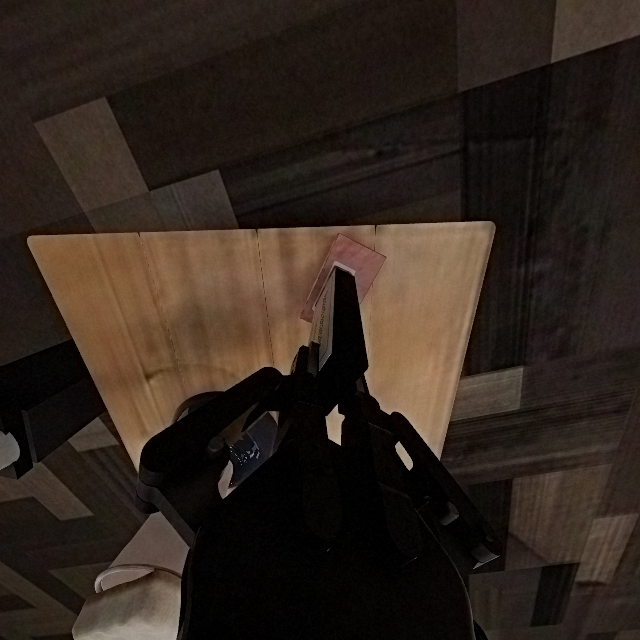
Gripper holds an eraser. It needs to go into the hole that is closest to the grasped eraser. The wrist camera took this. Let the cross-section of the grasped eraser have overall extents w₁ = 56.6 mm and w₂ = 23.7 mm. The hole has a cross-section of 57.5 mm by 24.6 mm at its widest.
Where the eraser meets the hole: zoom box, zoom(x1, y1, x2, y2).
zoom(250, 220, 460, 430)
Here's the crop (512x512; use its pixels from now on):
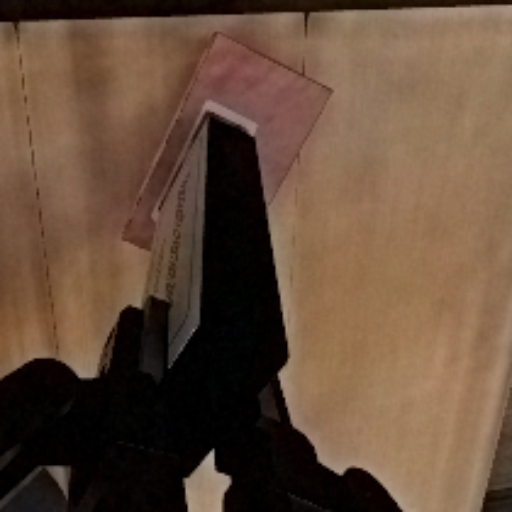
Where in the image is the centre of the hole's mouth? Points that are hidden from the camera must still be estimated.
(202, 173)
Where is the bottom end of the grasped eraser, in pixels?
(204, 177)
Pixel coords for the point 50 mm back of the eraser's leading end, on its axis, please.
(201, 233)
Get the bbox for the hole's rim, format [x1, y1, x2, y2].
[156, 108, 251, 232]
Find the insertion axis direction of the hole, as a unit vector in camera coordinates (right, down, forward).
[0.01, -0.35, 0.94]
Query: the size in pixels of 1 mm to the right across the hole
2.0
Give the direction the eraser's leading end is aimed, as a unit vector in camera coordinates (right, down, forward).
[0.08, -0.55, 0.83]
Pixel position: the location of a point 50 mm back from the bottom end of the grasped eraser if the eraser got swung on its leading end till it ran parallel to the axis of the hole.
(211, 206)
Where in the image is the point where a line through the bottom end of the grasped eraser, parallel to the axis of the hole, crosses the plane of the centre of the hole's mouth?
(202, 170)
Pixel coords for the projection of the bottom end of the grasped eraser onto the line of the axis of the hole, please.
(204, 180)
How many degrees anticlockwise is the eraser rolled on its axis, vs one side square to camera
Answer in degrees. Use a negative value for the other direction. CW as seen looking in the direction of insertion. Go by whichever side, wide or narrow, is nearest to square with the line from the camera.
-24
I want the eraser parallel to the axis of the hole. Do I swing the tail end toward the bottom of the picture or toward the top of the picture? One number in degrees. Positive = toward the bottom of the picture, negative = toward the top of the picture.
-13
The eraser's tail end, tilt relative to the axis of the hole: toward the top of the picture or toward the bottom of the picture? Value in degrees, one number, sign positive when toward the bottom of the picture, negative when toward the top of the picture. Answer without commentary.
13
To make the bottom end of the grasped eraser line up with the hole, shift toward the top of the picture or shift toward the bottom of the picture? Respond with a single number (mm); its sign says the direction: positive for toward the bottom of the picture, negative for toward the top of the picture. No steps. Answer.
2
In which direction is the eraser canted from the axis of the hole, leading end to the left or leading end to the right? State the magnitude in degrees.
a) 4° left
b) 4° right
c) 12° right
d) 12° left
b
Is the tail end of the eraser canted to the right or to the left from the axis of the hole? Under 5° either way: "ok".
ok
